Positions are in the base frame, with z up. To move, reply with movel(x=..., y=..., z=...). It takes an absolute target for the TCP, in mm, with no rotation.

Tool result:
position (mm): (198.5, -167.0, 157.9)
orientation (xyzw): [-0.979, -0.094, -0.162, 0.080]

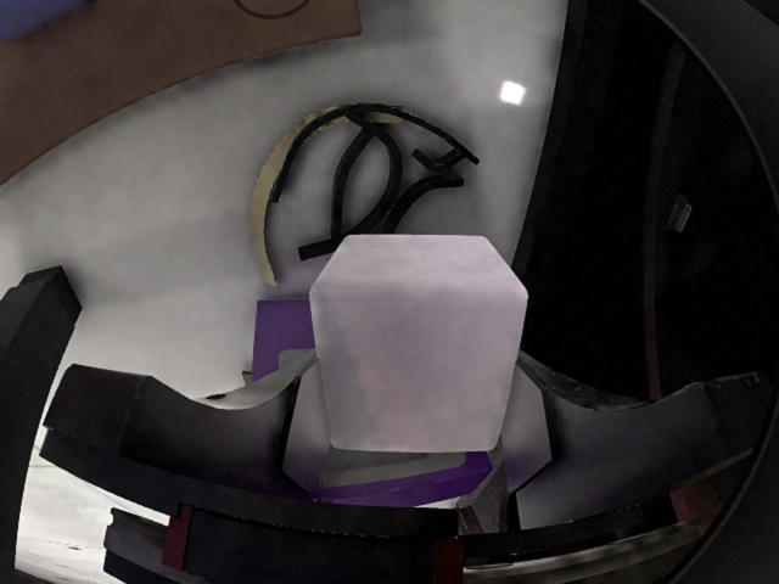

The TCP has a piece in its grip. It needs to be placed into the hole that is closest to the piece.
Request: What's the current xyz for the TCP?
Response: (198.5, -167.0, 157.9)

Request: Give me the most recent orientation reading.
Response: [-0.979, -0.094, -0.162, 0.080]
